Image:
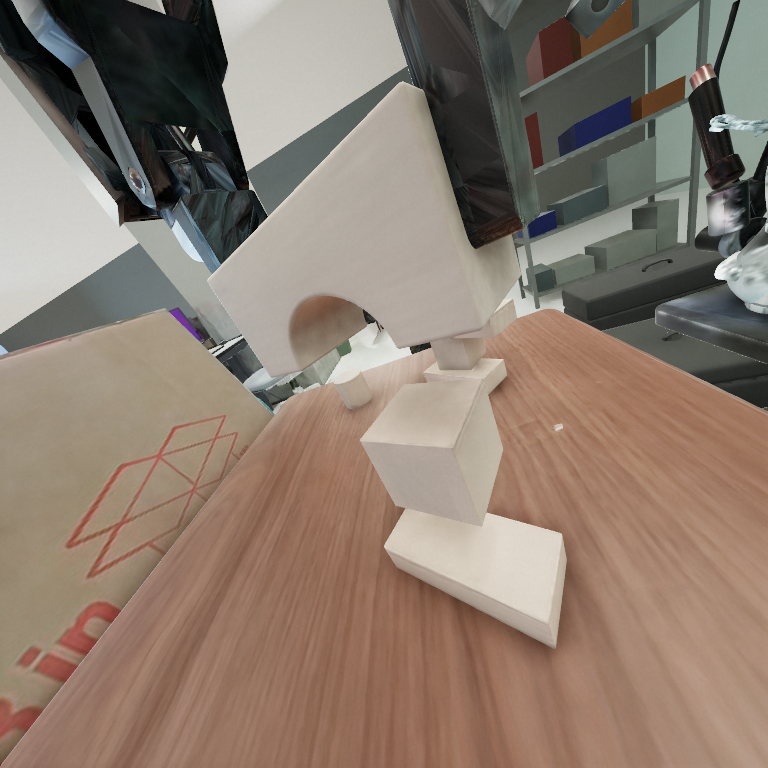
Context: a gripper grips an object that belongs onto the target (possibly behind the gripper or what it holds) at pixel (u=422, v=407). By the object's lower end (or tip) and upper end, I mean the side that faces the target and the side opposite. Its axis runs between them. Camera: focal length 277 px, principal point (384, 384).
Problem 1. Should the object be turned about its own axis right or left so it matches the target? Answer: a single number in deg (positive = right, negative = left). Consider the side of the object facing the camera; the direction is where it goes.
2
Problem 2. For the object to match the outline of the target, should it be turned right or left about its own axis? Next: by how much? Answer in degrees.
2° right
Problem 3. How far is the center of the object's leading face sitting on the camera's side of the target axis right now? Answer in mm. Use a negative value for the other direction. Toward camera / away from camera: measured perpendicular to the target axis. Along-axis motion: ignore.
3.8
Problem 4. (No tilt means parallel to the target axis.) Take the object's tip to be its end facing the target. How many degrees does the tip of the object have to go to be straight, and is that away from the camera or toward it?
3°, away from the camera
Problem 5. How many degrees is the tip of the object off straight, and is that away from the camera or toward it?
3°, toward the camera
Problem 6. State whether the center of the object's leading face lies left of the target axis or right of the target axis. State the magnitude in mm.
3.5 mm left
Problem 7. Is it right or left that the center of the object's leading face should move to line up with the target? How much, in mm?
3.5 mm right
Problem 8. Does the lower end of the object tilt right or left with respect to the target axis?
Right
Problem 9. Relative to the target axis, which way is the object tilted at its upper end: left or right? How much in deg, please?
2° left
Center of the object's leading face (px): (377, 335)
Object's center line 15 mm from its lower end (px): (349, 275)
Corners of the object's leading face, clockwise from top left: (270, 379), (335, 336), (522, 275), (484, 331)
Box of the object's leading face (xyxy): [270, 275, 522, 379]
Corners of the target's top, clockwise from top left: (402, 383), (484, 376), (453, 447), (357, 440)
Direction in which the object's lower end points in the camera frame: [0.41, 0.84, 0.35]
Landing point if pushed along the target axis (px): (413, 418)
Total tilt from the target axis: 3°
